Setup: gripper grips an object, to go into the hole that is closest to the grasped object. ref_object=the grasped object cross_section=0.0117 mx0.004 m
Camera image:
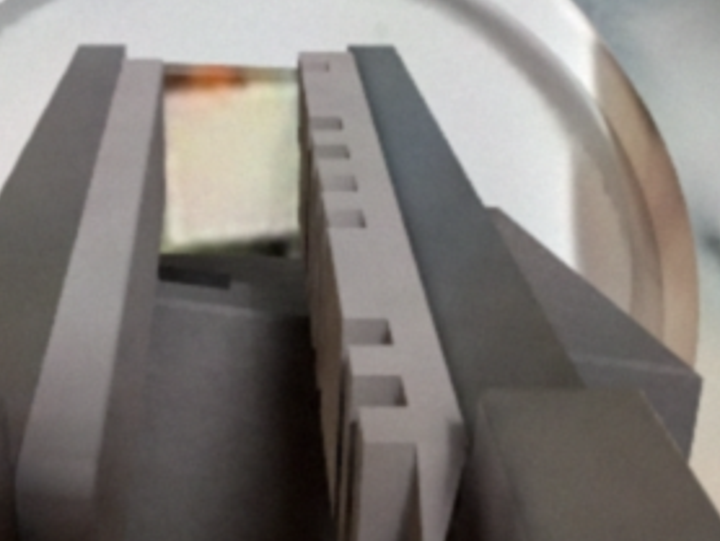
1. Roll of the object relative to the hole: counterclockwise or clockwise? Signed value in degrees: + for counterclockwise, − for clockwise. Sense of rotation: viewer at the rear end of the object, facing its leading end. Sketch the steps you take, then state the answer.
Across its leading end, its midline runs from (157, 243) to (305, 248)
Matched to the hole, that would run from (158, 241) to (305, 249)
So it's rolled about 3° counterclockwise
So: 3

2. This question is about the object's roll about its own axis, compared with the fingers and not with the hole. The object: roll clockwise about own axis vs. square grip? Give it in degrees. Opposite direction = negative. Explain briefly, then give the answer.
Across its leading end, its midline runs from (157, 243) to (305, 248)
Square in the fingers, that would run from (157, 242) to (305, 248)
So it's rolled about 0°
So: 0

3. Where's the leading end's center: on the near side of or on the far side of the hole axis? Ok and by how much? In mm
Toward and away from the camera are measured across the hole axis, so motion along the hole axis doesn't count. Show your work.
Leading end at (231, 245), hole at (154, 272)
Gap along the axis ≈ 3.6 mm
Pushed straight in, it lands at (225, 289)
Its miss has a component of 8.7 px to the near side
Scale that way ≈ 3.27 px/mm
Offset = 8.7 / 3.27 = 2.7 mm
So: near side, 2.7 mm

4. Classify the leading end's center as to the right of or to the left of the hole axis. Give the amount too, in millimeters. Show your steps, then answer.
Leading end at (231, 245), hole at (154, 272)
Gap along the axis ≈ 3.6 mm
Pushed straight in, it lands at (225, 289)
Its miss has a component of 73.3 px right
Scale that way ≈ 12.39 px/mm
Offset = 73.3 / 12.39 = 5.9 mm
So: right, 5.9 mm

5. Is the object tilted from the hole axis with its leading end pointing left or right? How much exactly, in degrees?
right, 5°

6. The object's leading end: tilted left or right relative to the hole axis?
right

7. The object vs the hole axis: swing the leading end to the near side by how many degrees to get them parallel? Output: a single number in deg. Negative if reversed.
9

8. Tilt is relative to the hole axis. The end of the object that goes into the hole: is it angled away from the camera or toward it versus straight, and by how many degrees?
Away from the camera, 9°
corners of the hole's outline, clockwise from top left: (83, 255), (230, 275), (228, 290), (73, 269)
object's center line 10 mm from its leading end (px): (237, 124)
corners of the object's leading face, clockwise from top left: (159, 233), (303, 238), (307, 258), (156, 252)
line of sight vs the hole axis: 75°
